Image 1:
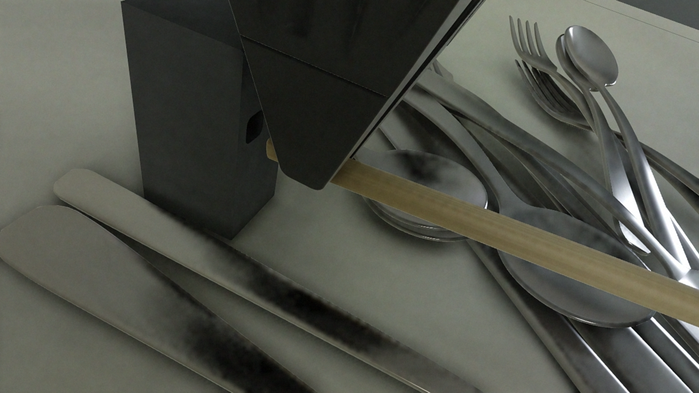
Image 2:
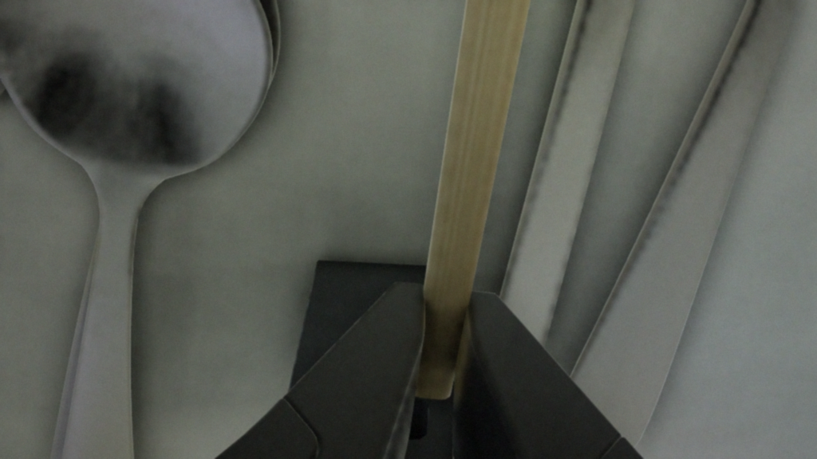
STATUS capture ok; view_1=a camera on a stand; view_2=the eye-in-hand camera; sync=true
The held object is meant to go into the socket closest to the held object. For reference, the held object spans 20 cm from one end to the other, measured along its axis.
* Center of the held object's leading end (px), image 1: (272, 144)
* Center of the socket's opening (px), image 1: (255, 126)
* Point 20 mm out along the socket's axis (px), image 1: (325, 157)
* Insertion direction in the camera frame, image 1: [-0.90, -0.40, 0.16]
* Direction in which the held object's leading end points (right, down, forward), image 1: [-0.89, -0.36, 0.29]
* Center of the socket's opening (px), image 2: (401, 417)
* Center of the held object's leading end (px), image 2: (430, 384)
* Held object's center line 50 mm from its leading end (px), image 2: (482, 85)
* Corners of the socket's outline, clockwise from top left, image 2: (376, 395), (429, 398), (427, 440), (371, 437)
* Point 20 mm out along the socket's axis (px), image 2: (403, 314)
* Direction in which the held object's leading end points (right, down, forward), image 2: [-0.09, 0.73, 0.68]
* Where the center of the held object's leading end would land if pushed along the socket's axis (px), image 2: (428, 420)
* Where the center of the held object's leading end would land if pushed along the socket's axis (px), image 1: (246, 132)
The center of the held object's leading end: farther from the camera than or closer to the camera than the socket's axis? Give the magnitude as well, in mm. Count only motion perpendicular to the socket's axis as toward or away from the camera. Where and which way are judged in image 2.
Closer, 0.2 mm
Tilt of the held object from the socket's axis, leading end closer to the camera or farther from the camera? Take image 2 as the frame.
Farther
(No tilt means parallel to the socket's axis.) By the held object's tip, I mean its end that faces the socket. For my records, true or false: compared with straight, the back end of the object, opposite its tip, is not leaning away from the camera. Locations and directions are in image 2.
True
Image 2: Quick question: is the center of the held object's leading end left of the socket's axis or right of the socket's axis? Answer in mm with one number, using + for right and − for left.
4.0
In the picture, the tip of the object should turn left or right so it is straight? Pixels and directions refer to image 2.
right
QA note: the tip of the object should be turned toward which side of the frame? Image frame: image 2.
Right
